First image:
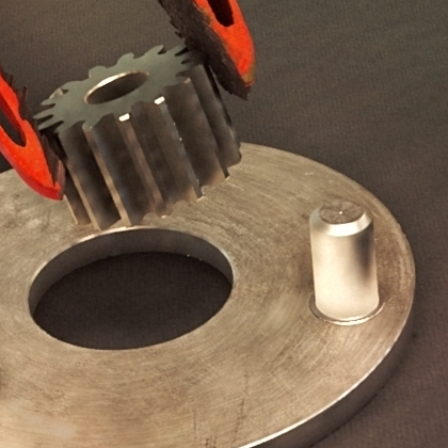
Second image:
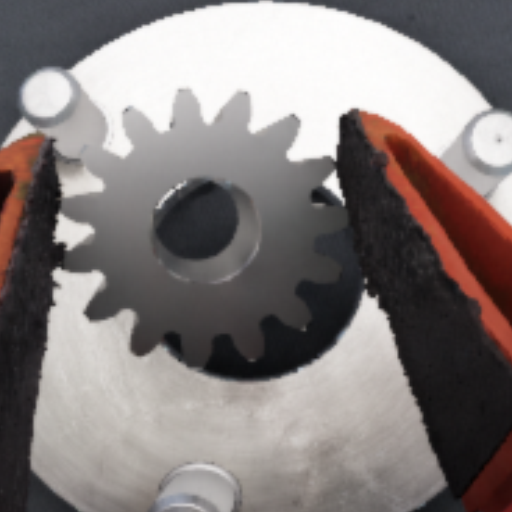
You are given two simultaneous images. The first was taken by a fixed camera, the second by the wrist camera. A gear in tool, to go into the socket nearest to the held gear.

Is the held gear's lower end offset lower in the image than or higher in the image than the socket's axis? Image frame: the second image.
Higher
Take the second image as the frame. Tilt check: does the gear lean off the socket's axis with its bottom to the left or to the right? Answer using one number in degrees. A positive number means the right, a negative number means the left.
-9
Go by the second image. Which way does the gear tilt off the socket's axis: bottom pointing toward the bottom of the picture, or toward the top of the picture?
Up
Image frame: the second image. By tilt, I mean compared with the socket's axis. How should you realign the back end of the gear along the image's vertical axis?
Tilt it up
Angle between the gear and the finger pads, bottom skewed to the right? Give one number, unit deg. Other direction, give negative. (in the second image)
0
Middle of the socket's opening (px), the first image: x=130, y=285
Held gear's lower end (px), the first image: x=157, y=183
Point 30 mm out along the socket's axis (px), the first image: x=113, y=181
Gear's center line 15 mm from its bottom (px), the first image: x=133, y=126
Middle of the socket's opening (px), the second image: x=249, y=270
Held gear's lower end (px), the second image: x=196, y=219
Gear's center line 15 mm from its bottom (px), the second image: x=201, y=225
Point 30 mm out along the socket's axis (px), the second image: x=242, y=255
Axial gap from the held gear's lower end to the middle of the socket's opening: 30 mm
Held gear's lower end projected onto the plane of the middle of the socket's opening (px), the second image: x=212, y=242
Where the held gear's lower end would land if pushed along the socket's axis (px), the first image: x=172, y=288
